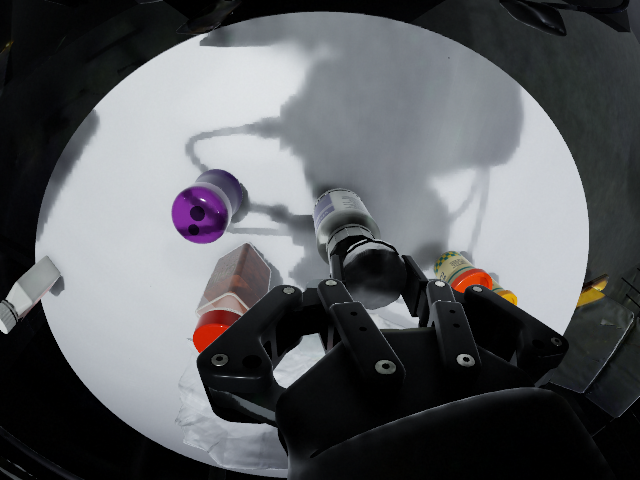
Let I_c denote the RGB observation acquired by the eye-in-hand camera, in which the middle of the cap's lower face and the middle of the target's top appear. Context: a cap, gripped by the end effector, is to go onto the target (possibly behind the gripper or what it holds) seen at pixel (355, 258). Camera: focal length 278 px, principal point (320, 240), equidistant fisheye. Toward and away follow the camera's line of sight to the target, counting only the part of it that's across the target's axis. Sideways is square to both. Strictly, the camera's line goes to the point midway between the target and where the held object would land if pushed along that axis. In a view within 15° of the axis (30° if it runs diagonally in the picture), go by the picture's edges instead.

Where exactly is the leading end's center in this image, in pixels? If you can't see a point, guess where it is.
(370, 270)

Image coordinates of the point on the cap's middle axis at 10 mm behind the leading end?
(373, 277)

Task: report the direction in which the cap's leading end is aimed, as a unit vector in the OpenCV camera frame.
[0.00, -0.29, 0.96]

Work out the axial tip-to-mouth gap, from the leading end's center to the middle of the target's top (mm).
13.1 mm

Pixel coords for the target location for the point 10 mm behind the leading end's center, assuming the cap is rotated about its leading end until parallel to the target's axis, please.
(374, 279)

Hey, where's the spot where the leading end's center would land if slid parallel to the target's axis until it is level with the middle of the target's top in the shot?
(366, 259)

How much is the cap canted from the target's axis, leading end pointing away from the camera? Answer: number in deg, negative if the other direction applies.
11

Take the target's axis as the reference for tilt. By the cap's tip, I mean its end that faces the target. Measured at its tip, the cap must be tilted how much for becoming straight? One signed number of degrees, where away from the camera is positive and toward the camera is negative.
-11°

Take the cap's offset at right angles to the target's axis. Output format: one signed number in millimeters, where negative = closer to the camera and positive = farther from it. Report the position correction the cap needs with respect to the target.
-3.6
